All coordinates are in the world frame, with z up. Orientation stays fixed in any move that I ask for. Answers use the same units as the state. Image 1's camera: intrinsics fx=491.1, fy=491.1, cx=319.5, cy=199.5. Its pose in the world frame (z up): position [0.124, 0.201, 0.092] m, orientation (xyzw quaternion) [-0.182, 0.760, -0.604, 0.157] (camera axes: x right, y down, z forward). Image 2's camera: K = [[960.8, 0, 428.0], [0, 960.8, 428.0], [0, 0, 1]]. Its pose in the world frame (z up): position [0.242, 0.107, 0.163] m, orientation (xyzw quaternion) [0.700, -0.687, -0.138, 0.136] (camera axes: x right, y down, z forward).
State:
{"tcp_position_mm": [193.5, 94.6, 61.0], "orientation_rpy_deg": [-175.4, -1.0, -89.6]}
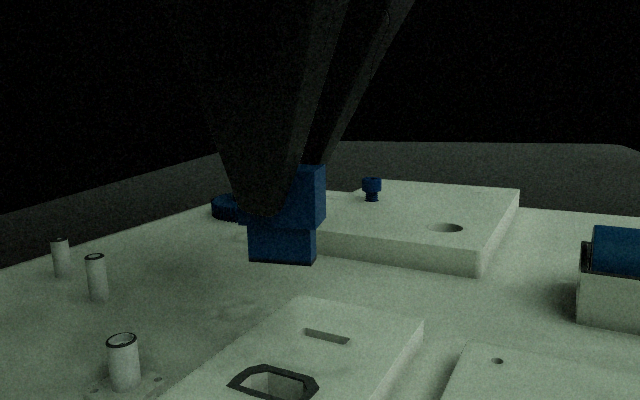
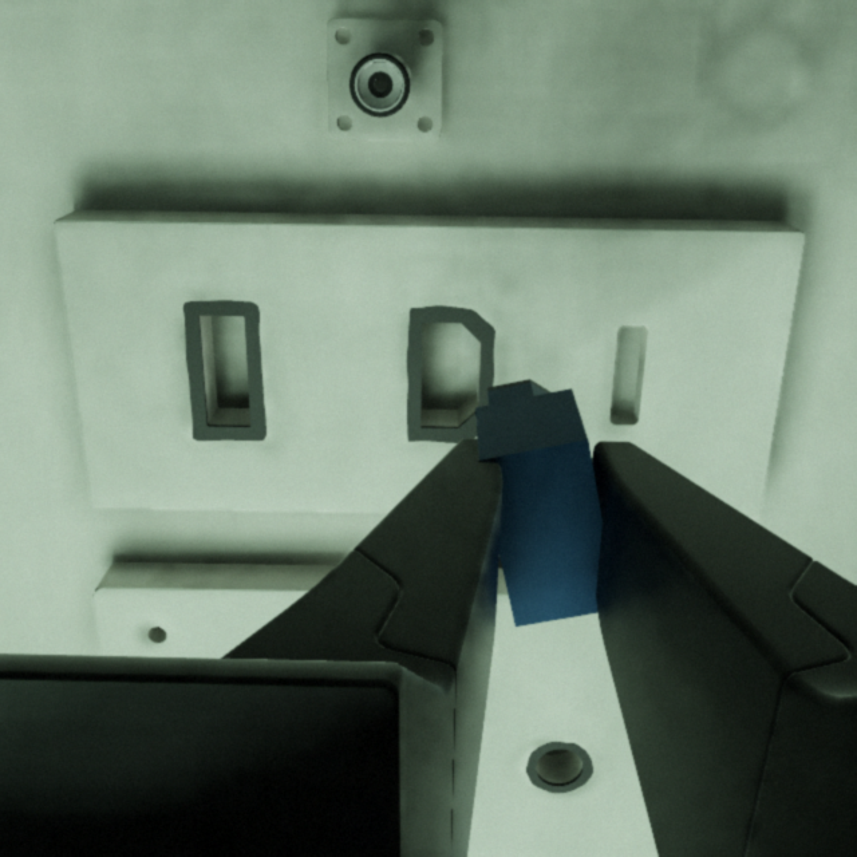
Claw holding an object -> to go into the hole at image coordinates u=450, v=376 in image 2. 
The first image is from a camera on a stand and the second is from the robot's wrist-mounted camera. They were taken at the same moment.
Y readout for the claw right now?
94.6 mm

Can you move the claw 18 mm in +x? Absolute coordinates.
[211.5, 94.6, 61.0]

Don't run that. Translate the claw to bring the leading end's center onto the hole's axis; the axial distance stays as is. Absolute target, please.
[191.3, 104.9, 61.0]
